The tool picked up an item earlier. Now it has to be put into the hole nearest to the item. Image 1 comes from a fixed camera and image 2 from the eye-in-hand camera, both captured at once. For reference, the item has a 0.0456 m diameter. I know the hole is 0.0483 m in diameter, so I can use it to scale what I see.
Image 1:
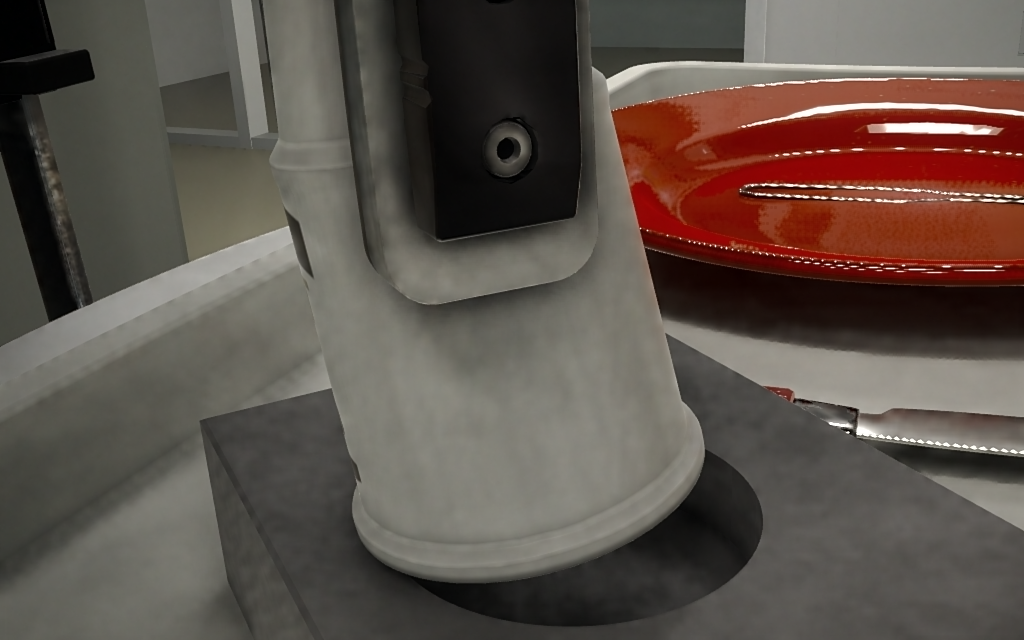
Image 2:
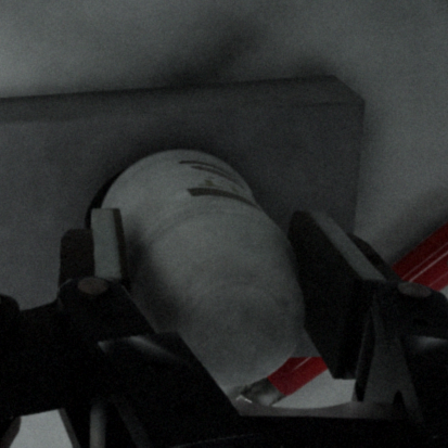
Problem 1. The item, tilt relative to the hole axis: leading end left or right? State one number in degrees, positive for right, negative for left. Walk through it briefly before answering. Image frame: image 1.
Leading end at [528, 476]
20 mm back along its center line: [492, 336]
If it were straight, that would be at [521, 333]
The difference has a component of 28.7 px left
At about 8.16 px/mm, that's 28.7 / 8.16 = 3.5 mm
Its tail end leans asin(3.5 / 20) = 10° that way, so its leading end points right
So: 10
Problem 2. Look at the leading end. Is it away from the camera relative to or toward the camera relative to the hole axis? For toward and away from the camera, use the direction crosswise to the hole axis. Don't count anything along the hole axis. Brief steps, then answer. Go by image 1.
Image 1: leading end at [528, 476], hole at [572, 507]
Image 2: leading end at [177, 227], hole at [165, 235]
Let g be the gap along the axis, d the offset away from image 1's camera, and s the offset to the right in image 1
s ≈ -5.5 mm
In image 1 it looks 4.1 mm out along the axis: 0.85 g + 0.53 d + 0.01 s = 4.1
In image 2 it looks 3.7 mm across the axis (right is positive): 0.84 d - 0.55 s = 3.7
Solving: g = 4.4 mm, d = 0.8 mm
So: Away
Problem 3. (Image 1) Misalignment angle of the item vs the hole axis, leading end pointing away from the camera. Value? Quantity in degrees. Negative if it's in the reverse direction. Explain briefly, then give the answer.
If it were straight, the item would be seen about 60° from end-on
It's seen about 61° from end-on
Its tail end leans 61 - 60 = 1° away from the camera, so its leading end points toward the camera
So: -1
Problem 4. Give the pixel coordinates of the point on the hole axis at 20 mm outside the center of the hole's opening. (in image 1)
[567, 367]
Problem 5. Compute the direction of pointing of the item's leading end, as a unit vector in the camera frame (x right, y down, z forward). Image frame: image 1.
[0.22, 0.91, 0.35]
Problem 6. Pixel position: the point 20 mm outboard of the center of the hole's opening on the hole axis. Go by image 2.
[169, 267]
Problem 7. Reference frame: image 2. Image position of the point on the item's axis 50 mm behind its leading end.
[213, 289]
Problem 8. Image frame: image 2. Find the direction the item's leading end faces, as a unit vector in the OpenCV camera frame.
[-0.01, -0.25, 0.97]
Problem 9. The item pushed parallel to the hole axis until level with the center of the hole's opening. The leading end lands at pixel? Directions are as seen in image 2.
[176, 221]
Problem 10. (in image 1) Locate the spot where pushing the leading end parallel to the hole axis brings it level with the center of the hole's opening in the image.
[529, 505]
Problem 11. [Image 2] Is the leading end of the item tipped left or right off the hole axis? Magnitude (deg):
Left, 6°
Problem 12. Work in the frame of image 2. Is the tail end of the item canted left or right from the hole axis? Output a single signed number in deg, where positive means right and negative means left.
6
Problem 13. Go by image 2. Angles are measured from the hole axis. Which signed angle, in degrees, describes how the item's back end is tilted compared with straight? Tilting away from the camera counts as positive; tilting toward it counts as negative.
-8°
